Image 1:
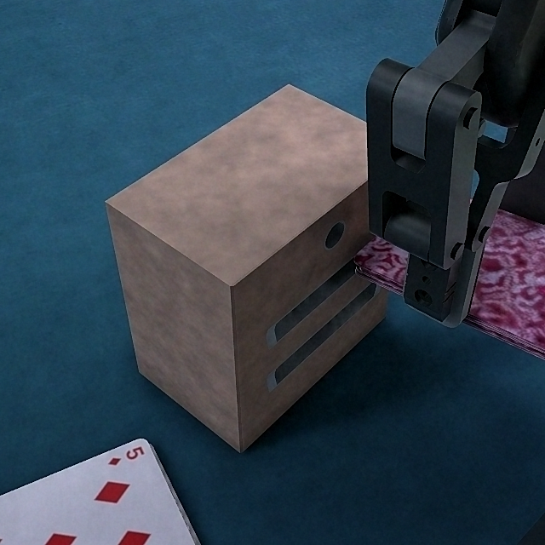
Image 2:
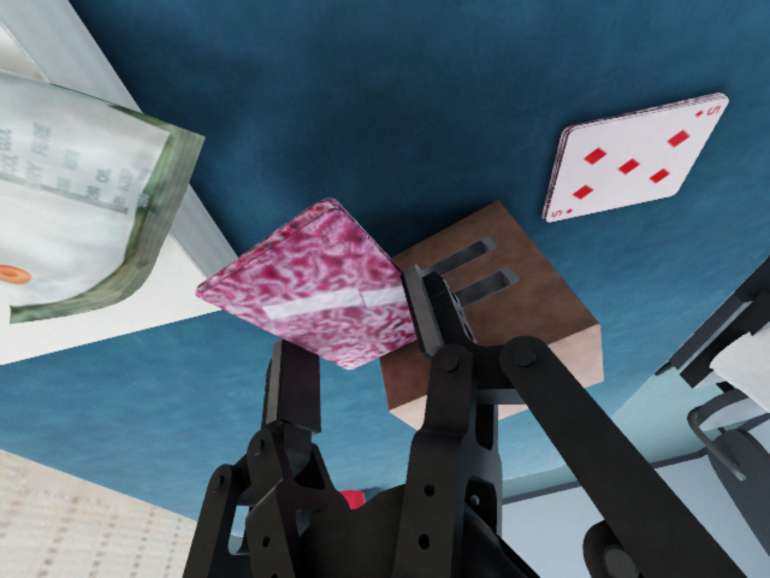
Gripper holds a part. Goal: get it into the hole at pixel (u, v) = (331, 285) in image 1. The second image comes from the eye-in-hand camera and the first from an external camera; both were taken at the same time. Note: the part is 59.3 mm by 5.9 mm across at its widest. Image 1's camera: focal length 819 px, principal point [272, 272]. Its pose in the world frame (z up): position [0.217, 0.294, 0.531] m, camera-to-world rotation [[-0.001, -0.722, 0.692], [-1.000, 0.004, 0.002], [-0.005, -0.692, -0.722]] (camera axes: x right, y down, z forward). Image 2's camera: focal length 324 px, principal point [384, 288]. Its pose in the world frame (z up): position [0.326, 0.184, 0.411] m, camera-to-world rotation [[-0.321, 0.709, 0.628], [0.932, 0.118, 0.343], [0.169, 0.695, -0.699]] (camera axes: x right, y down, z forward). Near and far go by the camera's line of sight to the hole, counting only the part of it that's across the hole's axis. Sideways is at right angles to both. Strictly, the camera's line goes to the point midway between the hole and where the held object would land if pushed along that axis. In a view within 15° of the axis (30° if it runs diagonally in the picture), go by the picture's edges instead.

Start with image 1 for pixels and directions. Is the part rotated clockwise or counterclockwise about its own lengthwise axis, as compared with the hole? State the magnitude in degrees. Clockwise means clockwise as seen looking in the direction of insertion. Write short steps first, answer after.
Across its leading end, its midline runs from [392, 232] to [392, 219]
Matched to the hole, that would run from [392, 231] to [392, 219]
So it's rolled about 1° clockwise
Answer: clockwise, 1 deg

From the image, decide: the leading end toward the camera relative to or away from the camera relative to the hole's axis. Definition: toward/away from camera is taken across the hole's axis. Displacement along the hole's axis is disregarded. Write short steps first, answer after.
Image 1: leading end at [392, 225], hole at [331, 285]
Image 2: leading end at [395, 344], hole at [447, 305]
Let g be the gap along the axis, d the offset away from image 1's camera, and s the offset downward in image 1
s ≈ -31.2 mm
In image 1 it looks 7.7 mm out along the axis: 0.92 g + 0.4 d + 0.02 s = 7.7
In image 2 it looks -32.7 mm across the axis (right is positive): -0.53 d + 0.85 s = -32.7
Solving: g = 4.0 mm, d = 11.7 mm
Answer: away

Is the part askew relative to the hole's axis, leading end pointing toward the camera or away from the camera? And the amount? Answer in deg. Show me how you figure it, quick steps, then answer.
If it were straight, the part would be seen about 68° from end-on
It's seen about 66° from end-on
Its back end leans 68 - 66 = 2° toward the camera, so its leading end points away from the camera
Answer: away, 2 deg

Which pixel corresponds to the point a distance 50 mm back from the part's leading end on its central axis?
[513, 274]

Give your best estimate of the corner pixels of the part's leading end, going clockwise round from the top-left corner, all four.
[351, 258], [430, 184], [429, 196], [351, 271]

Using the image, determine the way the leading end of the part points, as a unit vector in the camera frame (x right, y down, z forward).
[-0.78, -0.37, 0.51]

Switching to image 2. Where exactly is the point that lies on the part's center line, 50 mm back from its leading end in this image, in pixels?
[334, 301]

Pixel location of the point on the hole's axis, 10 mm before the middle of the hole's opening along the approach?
[440, 294]

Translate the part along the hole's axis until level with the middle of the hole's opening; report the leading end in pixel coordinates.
[398, 347]

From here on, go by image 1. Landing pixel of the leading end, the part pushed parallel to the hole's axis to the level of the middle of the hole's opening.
[384, 221]
